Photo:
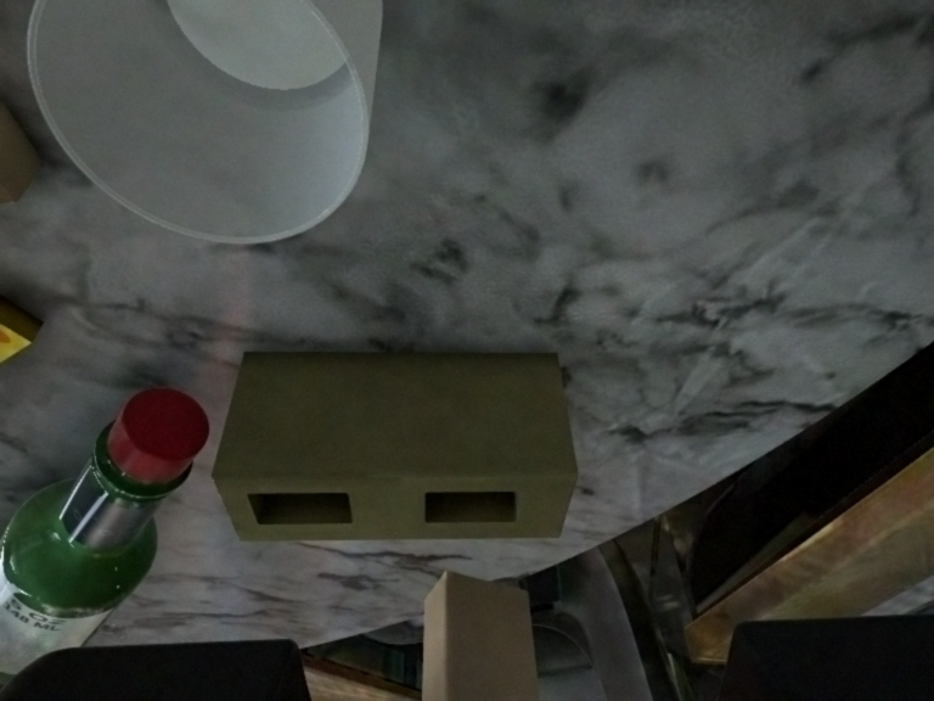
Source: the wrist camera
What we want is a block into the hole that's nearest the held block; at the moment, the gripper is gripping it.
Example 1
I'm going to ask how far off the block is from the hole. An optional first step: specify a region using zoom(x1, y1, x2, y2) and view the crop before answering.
zoom(410, 391, 720, 701)
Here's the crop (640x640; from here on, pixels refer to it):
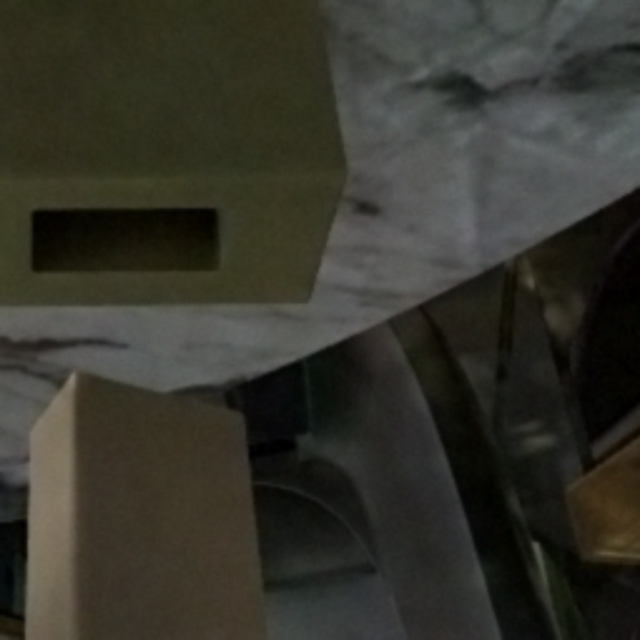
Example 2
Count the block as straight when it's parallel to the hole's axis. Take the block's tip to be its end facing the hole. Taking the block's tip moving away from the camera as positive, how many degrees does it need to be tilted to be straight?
-10°
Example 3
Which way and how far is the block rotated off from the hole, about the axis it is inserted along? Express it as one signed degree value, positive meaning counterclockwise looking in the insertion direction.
-23°
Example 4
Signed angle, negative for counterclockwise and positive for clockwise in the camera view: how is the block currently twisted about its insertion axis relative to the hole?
23°
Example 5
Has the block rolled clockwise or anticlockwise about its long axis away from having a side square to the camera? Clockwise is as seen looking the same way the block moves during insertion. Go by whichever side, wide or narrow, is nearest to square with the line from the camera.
clockwise
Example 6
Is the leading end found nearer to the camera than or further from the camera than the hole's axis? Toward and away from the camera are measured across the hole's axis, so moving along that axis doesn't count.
further
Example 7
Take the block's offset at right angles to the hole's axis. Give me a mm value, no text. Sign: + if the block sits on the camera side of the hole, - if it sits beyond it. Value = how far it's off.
-14.8
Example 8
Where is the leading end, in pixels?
(137, 419)
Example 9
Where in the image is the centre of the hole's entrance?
(130, 241)
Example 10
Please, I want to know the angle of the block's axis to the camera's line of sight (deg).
57
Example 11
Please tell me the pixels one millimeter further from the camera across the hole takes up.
3.8
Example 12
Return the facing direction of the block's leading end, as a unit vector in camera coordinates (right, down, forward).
[-0.02, -0.61, 0.80]
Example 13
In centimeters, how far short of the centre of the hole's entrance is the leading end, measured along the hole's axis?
1.83 cm
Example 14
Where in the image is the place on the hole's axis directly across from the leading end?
(135, 371)
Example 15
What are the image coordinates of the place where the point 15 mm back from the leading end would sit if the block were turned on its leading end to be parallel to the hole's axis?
(142, 536)
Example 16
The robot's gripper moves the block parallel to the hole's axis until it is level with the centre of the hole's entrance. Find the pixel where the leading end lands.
(131, 293)
